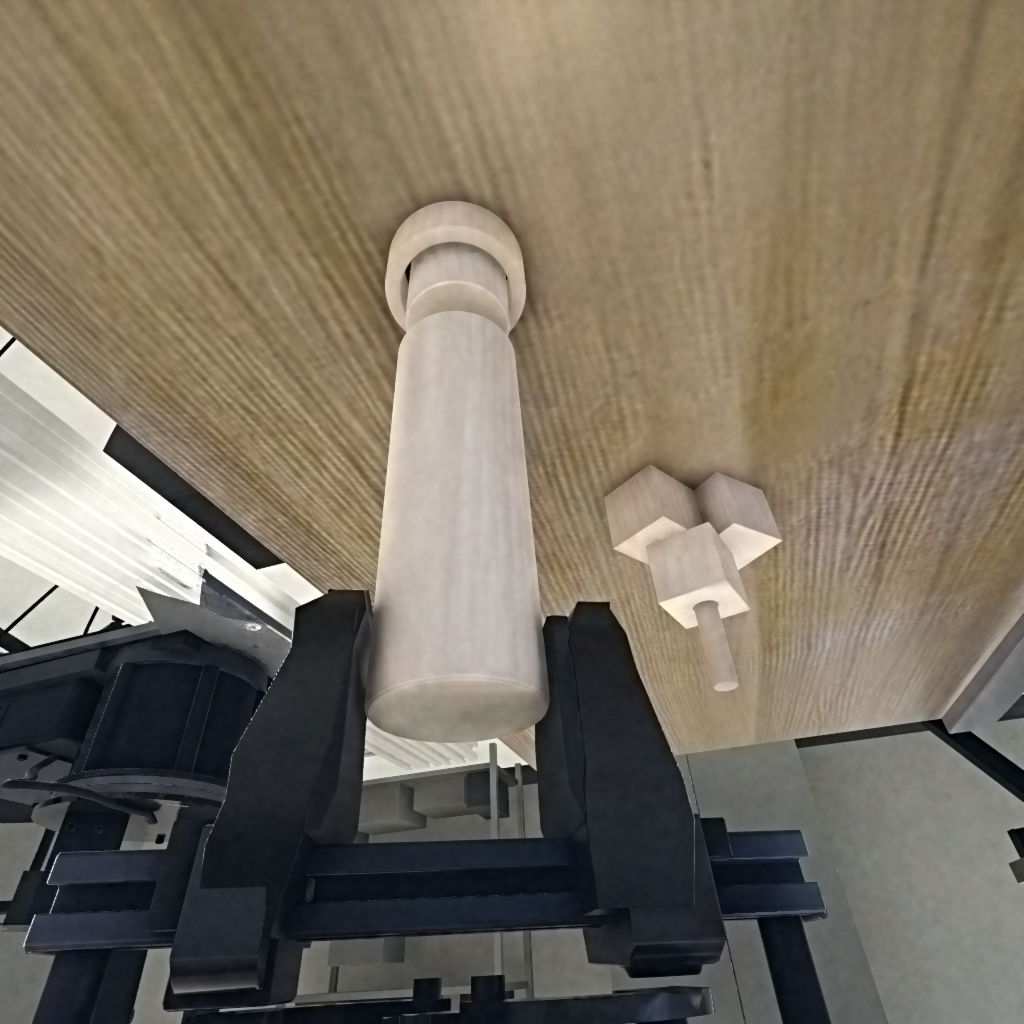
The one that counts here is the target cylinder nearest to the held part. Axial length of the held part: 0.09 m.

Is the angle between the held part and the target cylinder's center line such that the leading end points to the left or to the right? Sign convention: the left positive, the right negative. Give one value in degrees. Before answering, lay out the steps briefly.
Leading end at [457, 361]
50 mm back along its center line: [457, 516]
If it were straight, that would be at [455, 518]
The difference has a component of 2.1 px to the right
At about 4.97 px/mm, that's 2.1 / 4.97 = 0.4 mm
Its back end leans asin(0.4 / 50) = 0° that way
Final answer: 0
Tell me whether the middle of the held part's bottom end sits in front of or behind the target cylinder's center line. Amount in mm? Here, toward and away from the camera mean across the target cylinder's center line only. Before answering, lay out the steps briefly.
Leading end at [457, 361], target cylinder at [457, 329]
Gap along the axis ≈ 18.3 mm
Pushed straight on, it lands at [457, 319]
Its miss has a component of 10.0 px toward the viewer
Scale that way ≈ 3.14 px/mm
Offset = 10.0 / 3.14 = 3.2 mm
Final answer: in front, 3.2 mm
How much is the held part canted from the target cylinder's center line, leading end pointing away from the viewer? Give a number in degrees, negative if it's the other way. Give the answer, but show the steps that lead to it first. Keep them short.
Leading end at [457, 361]
50 mm back along its center line: [457, 516]
If it were straight, that would be at [455, 518]
The difference has a component of 1.6 px toward the viewer
At about 3.01 px/mm, that's 1.6 / 3.01 = 0.5 mm
Its back end leans asin(0.5 / 50) = 1° that way, so its leading end points away from the viewer
Final answer: 1
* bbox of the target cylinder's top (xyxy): [404, 281, 509, 371]
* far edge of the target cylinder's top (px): [457, 371]
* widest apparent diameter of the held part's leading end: 117 px
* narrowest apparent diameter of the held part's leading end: 95 px
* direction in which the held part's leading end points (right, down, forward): [-0.06, -0.78, 0.62]
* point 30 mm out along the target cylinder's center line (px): [456, 402]
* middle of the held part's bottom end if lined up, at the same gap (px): [457, 371]
